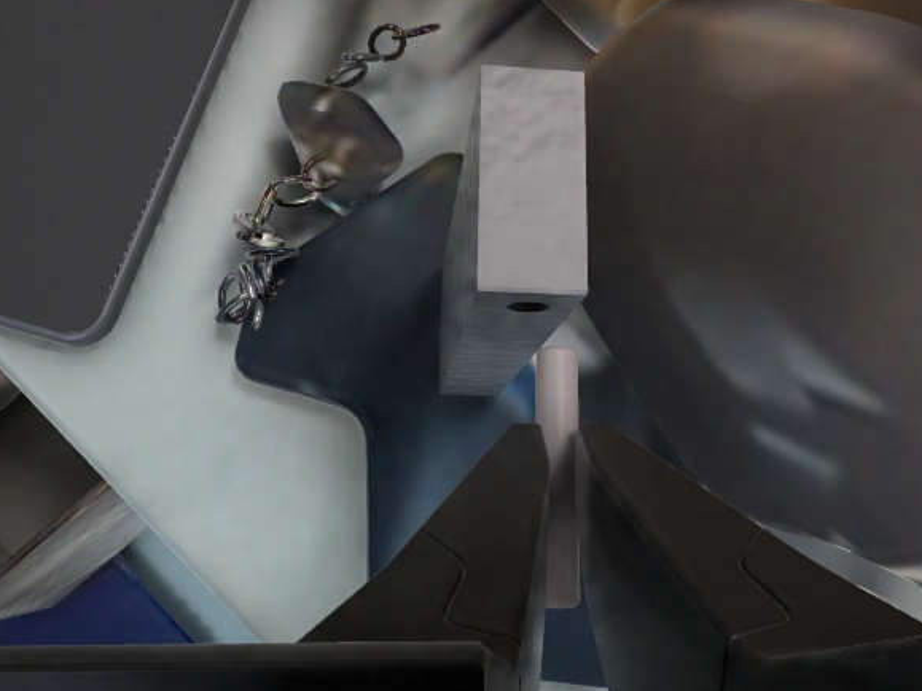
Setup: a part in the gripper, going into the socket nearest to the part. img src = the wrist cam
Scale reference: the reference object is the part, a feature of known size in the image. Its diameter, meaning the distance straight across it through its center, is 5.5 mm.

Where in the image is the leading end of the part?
(556, 347)
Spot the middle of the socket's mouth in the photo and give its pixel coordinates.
(528, 307)
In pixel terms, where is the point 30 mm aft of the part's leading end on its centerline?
(557, 582)
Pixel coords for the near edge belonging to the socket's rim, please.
(528, 301)
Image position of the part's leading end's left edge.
(535, 347)
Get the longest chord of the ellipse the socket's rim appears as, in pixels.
45 px
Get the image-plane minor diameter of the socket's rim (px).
10 px
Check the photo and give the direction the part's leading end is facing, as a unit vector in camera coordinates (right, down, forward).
[0.01, -0.98, 0.19]
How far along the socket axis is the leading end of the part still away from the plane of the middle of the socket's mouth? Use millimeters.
6 mm
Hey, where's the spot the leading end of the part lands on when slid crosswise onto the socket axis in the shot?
(528, 350)
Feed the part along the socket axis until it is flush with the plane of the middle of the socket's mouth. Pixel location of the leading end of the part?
(556, 303)
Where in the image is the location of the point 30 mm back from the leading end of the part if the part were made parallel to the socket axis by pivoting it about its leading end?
(558, 584)
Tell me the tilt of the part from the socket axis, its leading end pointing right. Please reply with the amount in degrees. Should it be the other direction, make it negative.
0
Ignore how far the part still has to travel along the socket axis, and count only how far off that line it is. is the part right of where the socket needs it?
yes
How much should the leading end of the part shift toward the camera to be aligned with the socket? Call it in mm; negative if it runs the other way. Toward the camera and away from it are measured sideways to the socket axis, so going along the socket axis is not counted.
-2
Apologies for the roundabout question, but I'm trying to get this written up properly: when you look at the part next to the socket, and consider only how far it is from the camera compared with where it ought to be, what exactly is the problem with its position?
It's too close to the camera
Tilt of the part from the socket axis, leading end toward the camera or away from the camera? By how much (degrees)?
Toward, 4°
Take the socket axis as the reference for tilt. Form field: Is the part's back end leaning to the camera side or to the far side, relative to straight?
The back end leans 4° to the far side.
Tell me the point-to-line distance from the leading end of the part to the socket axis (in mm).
5 mm
